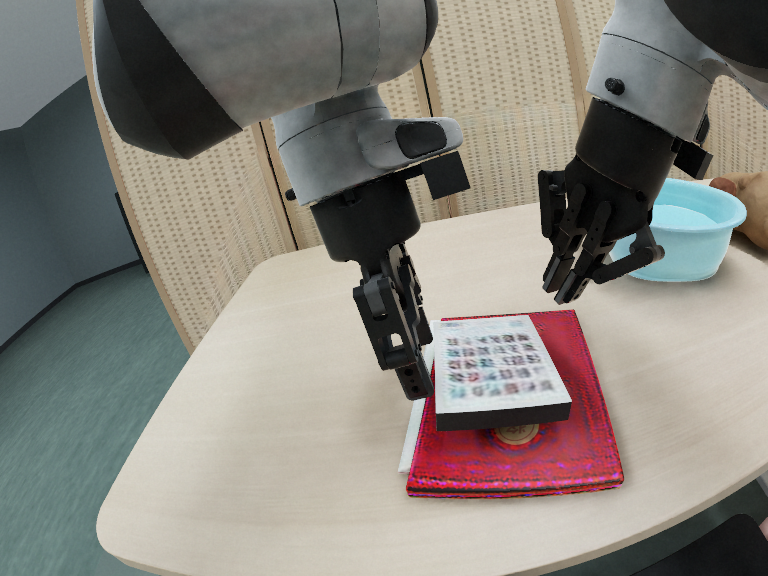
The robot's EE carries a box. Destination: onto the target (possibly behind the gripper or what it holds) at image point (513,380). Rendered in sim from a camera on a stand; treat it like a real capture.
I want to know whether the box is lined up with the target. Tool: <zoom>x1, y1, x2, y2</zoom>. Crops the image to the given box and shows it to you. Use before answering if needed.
<zoom>190, 106, 660, 576</zoom>
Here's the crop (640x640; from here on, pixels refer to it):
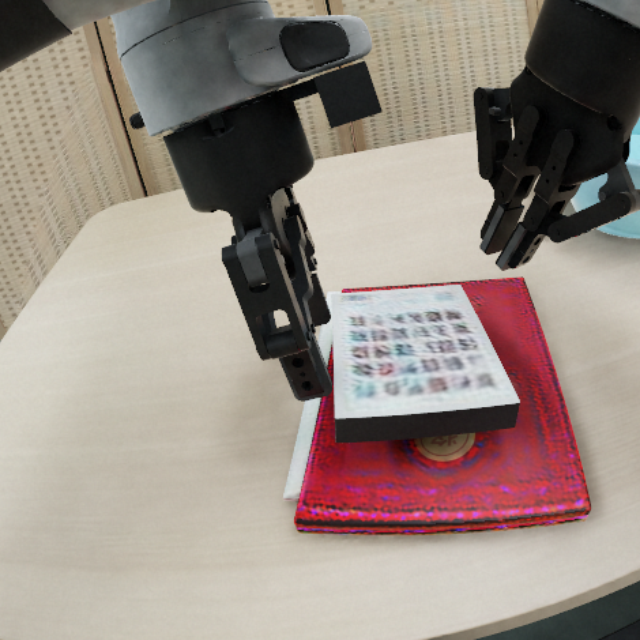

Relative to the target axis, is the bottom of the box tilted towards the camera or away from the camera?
towards

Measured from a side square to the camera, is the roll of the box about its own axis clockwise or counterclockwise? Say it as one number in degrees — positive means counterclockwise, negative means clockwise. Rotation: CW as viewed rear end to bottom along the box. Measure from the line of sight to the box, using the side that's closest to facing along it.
10

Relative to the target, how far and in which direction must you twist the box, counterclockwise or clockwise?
Twist it 9° clockwise.

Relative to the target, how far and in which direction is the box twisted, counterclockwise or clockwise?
It's twisted 9° counterclockwise.

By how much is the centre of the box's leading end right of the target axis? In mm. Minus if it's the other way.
-18.1

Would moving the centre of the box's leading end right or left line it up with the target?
right

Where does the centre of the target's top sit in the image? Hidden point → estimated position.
(440, 374)

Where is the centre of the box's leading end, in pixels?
(411, 361)

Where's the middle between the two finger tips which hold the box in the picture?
(319, 360)

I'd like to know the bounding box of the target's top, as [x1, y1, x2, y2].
[291, 273, 593, 522]

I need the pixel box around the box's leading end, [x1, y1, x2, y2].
[332, 304, 520, 444]

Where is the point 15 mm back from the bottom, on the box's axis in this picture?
(412, 341)

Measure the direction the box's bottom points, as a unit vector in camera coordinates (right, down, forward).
[0.11, 0.94, 0.33]

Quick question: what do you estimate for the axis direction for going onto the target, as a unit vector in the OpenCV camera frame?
[0.22, 0.87, 0.44]
